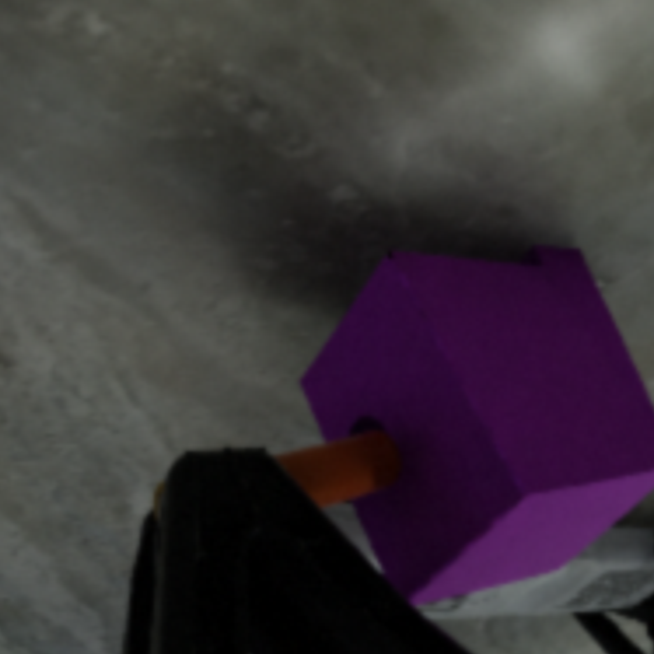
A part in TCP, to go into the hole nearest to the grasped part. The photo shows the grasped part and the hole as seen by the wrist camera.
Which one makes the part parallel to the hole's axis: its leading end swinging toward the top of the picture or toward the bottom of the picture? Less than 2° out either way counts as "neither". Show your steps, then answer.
Leading end at (383, 457)
10 mm back along its center line: (340, 470)
If it were straight, that would be at (336, 460)
The difference has a component of 9.6 px toward the bottom of the picture
At about 5.83 px/mm, that's 9.6 / 5.83 = 1.6 mm
Its tail end leans asin(1.6 / 10) = 9° that way, so its leading end points toward the top of the picture
=> Down
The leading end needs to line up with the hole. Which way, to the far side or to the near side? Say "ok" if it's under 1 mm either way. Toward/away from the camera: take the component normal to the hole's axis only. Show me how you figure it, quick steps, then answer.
Leading end at (383, 457), hole at (367, 450)
Gap along the axis ≈ 2.0 mm
Pushed straight in, it lands at (392, 457)
Its miss has a component of 24.0 px to the near side
Scale that way ≈ 3.41 px/mm
Offset = 24.0 / 3.41 = 7.0 mm
=> Far side
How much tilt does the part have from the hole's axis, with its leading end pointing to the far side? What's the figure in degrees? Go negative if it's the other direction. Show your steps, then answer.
If it were straight, the part would be seen about 52° from end-on
It's seen about 49° from end-on
Its tail end leans 52 - 49 = 3° to the near side, so its leading end points to the far side
=> 3
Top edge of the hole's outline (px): (365, 415)
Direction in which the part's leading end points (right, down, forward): [0.77, 0.01, 0.64]
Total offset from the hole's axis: 7.2 mm
